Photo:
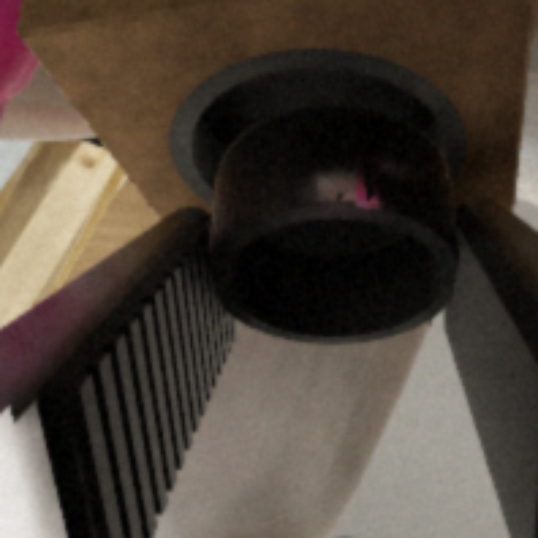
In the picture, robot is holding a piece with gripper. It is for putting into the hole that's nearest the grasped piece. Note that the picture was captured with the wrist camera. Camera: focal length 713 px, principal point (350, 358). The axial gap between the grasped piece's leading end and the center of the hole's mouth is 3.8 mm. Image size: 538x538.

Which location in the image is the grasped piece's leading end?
(334, 188)
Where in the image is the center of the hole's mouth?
(319, 159)
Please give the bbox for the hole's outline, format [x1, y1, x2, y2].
[190, 67, 445, 225]
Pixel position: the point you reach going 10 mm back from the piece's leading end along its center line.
(334, 242)
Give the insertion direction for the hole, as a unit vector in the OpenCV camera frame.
[-0.02, -0.93, 0.35]
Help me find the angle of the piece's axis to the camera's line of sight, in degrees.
50 degrees
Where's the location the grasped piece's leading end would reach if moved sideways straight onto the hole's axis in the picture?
(319, 181)
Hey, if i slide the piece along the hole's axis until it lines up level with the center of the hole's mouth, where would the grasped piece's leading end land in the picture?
(333, 166)
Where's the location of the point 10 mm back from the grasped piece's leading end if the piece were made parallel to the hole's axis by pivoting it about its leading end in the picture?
(334, 246)
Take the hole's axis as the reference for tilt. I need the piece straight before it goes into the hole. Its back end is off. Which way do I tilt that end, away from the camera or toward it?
Away from the camera.
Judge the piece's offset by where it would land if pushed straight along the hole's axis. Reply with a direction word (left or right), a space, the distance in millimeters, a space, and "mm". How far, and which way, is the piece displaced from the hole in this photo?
right 2.2 mm
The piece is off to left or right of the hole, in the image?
Right
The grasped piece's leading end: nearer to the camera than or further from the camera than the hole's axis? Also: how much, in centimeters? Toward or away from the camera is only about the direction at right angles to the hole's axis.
further, 0.18 cm
